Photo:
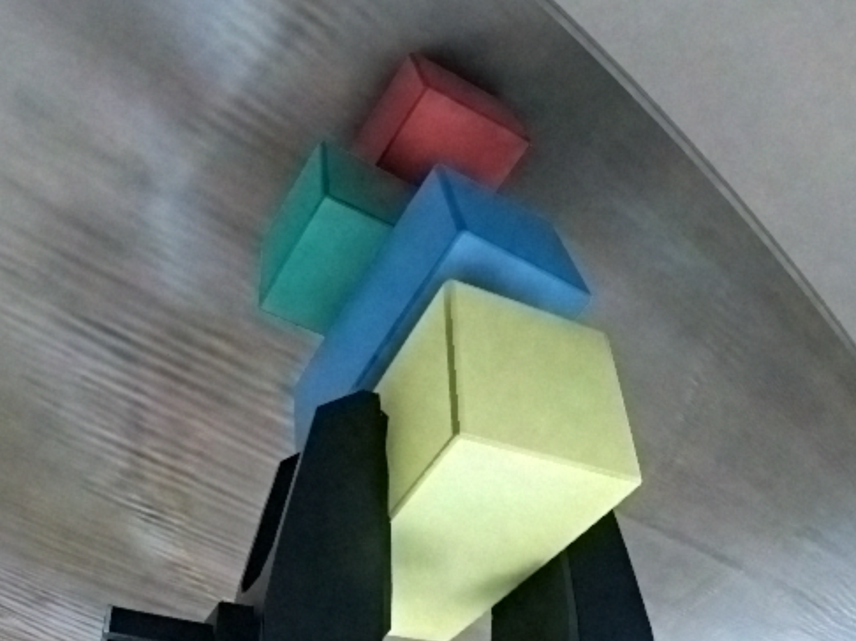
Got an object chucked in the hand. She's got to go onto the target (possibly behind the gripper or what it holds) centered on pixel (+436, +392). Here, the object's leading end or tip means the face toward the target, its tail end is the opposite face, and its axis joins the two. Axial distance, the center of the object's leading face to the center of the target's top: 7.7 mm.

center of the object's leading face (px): [440, 420]
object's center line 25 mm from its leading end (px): [447, 548]
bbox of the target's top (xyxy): [291, 226, 598, 517]
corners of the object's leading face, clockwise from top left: [446, 273], [609, 331], [437, 519], [307, 490]
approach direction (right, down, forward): [-0.18, -0.66, 0.73]
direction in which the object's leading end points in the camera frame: [-0.06, -0.79, 0.62]
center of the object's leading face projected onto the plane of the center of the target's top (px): [434, 391]
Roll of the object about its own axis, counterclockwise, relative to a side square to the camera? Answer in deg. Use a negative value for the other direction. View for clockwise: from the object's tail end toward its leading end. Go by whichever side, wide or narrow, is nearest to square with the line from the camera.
-28
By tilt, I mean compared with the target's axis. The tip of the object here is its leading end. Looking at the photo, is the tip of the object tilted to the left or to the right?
To the right.
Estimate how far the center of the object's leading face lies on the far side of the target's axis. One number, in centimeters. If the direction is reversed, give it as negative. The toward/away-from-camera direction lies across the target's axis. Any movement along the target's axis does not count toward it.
0.0
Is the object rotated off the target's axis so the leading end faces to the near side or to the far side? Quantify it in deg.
near side, 9°
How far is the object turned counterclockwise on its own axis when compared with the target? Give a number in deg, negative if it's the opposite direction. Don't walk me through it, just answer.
+7
